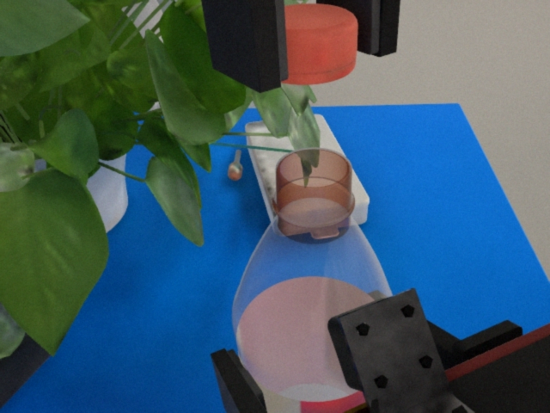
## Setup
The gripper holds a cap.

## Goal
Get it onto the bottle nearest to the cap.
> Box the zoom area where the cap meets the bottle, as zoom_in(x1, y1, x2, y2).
zoom_in(150, 0, 450, 300)
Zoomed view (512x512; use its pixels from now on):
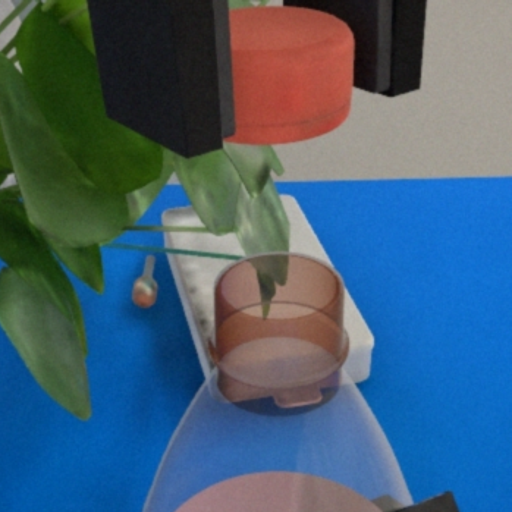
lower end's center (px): (266, 112)
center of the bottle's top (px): (278, 285)
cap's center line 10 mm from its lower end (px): (265, 56)
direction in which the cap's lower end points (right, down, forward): [0.05, 0.82, 0.57]
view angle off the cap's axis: 69°
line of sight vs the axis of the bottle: 57°
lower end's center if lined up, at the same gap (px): (280, 125)
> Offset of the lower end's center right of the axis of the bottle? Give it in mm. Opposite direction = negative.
-3
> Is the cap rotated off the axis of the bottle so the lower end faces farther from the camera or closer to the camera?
closer
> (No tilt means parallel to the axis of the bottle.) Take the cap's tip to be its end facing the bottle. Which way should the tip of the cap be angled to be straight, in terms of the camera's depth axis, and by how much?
Away from the camera, 2°
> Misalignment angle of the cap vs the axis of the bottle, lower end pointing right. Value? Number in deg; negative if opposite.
1
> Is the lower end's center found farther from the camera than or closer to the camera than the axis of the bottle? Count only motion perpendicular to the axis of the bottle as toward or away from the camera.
farther
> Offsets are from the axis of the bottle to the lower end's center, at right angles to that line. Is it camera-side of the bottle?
No.
